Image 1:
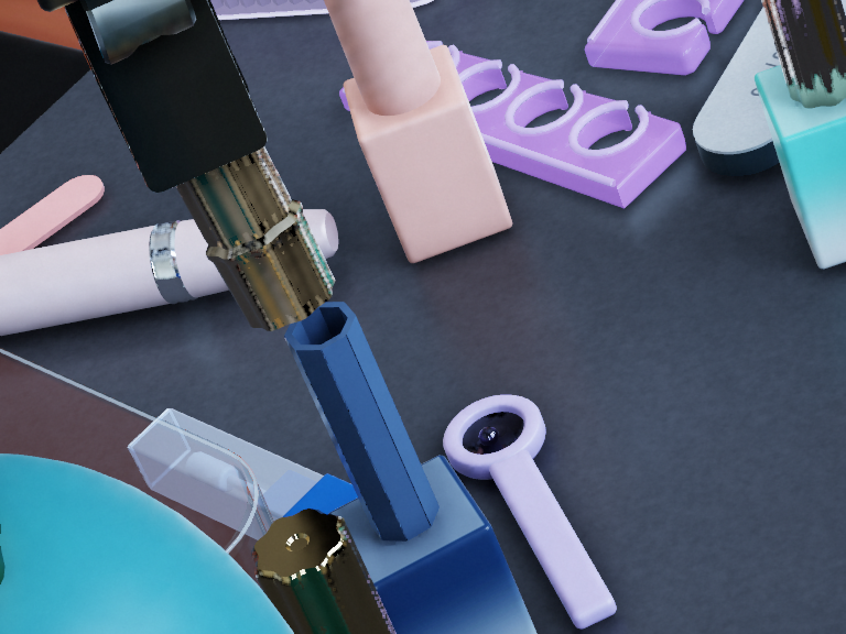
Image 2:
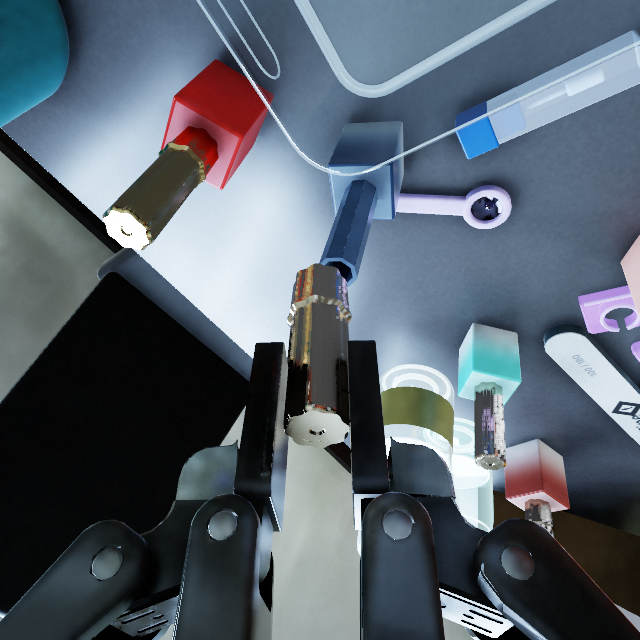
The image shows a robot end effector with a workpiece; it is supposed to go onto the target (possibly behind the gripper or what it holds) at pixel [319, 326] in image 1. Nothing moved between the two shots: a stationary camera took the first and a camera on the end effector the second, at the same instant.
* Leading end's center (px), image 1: (292, 302)
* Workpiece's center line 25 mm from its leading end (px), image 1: (230, 185)
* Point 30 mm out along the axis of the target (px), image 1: (262, 199)
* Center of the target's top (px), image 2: (337, 273)
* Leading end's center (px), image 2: (319, 285)
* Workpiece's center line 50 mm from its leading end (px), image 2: (317, 418)
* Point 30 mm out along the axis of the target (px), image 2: (316, 340)
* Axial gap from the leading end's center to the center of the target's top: 9.7 mm
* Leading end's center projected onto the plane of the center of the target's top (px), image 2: (326, 265)
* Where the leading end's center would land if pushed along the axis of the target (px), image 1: (311, 343)
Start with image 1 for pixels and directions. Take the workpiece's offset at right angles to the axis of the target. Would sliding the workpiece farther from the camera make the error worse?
No
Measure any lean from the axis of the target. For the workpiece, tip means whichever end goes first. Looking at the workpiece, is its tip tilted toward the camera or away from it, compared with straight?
toward
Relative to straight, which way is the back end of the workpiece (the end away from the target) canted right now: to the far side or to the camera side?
Far side
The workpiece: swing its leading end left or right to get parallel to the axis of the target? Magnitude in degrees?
Left, 3°
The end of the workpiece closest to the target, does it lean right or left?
It leans right.
